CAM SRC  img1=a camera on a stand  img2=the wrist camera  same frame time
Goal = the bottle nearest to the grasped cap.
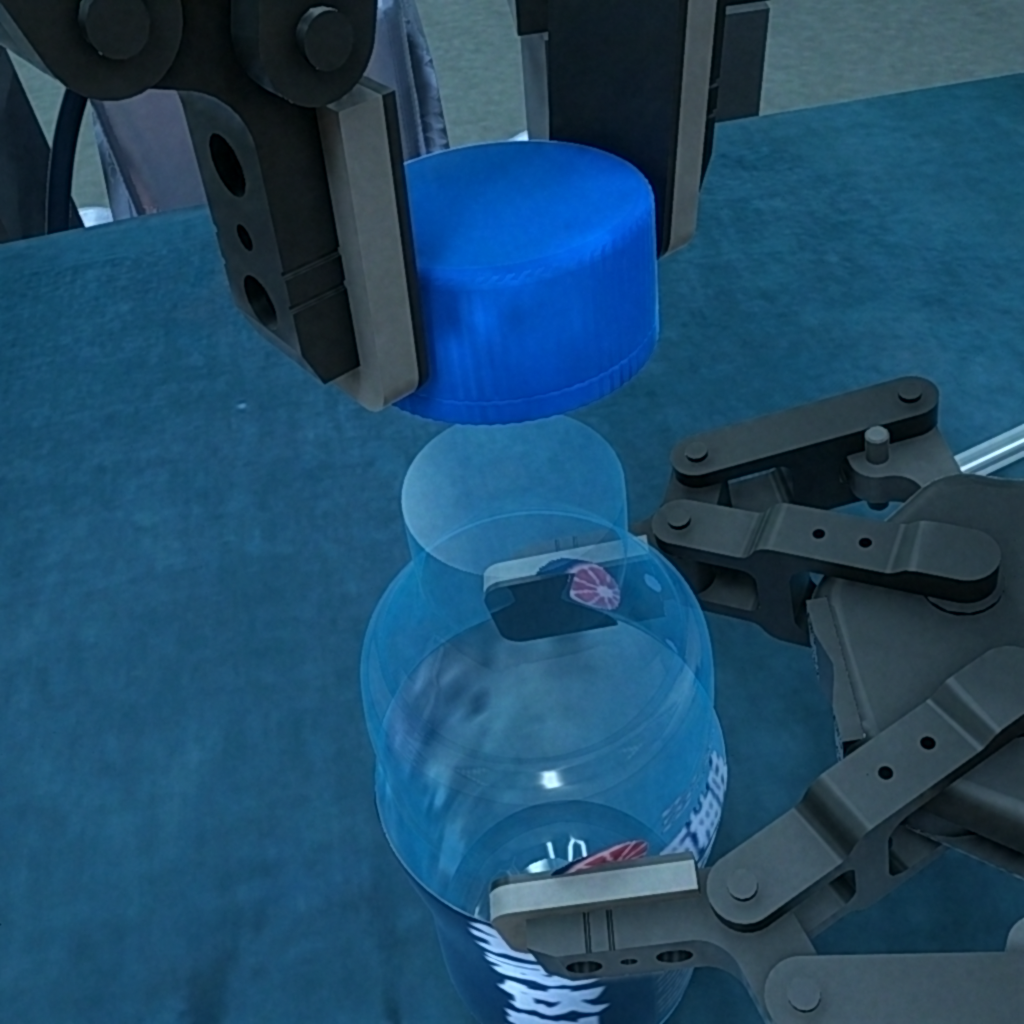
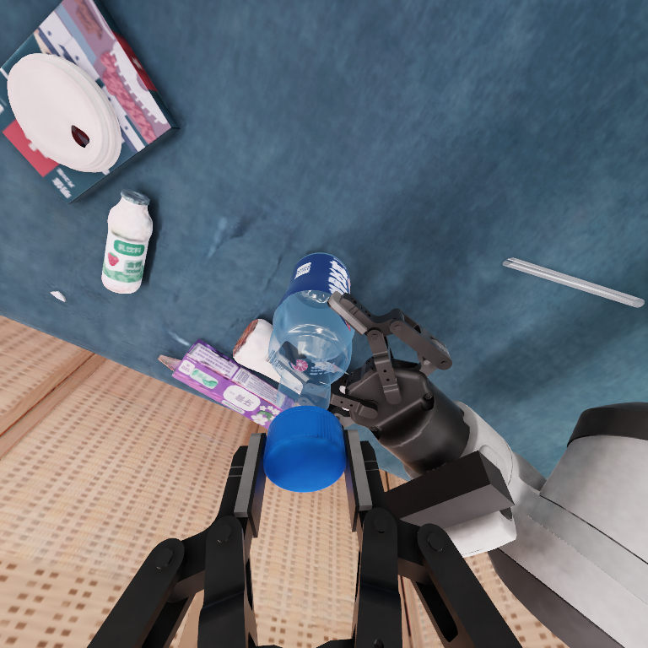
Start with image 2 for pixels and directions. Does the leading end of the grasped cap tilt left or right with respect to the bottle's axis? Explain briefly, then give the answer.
Leading end at (305, 433)
20 mm back along its center line: (305, 467)
If it were straight, that would be at (301, 470)
The difference has a component of 3.2 px right
At about 2.08 px/mm, that's 3.2 / 2.08 = 1.5 mm
Its tail end leans asin(1.5 / 20) = 4° that way, so its leading end points left
So: Left

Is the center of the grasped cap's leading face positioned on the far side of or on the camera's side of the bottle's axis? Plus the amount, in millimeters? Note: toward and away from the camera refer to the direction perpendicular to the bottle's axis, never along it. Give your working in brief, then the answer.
Image 2: leading end at (305, 433), bottle at (302, 401)
Image 1: leading end at (507, 339), bottle at (512, 486)
Let g be the gap along the axis, d the offset away from image 2's camera, and s the offset to the right in image 2
s ≈ 3.9 mm
In image 2 it looks 16.6 mm out along the axis: 0.77 g + 0.64 d - 0.01 s = 16.6
In image 1 it looks 19.9 mm out along the axis: 0.67 g - 0.64 d + 0.38 s = 19.9
Solving: g = 24.3 mm, d = -3.3 mm
So: Camera's side, 3.3 mm

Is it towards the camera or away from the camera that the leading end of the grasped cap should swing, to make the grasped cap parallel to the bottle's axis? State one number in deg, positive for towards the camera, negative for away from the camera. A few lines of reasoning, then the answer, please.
Leading end at (305, 433)
20 mm back along its center line: (305, 467)
If it were straight, that would be at (301, 470)
The difference has a component of 3.5 px towards the camera
At about 1.1 px/mm, that's 3.5 / 1.1 = 3.2 mm
Its tail end leans asin(3.2 / 20) = 9° that way, so its leading end points away from the camera
So: +9

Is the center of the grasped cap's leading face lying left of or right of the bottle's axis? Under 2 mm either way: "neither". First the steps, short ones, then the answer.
Leading end at (305, 433), bottle at (302, 401)
Gap along the axis ≈ 24.4 mm
Pushed straight on, it lands at (309, 398)
Its miss has a component of 6.3 px right
Scale that way ≈ 1.6 px/mm
Offset = 6.3 / 1.6 = 3.9 mm
So: Right
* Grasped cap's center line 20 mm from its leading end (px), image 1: (490, 199)
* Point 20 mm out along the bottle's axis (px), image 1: (500, 389)
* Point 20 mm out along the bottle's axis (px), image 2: (298, 429)
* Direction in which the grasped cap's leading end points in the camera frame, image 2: [-0.05, -0.43, 0.90]
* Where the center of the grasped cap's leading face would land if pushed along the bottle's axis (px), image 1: (520, 461)

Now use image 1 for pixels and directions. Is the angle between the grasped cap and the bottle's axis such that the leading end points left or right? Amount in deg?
Right, 1°

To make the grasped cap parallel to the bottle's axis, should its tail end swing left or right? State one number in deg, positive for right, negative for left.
+1
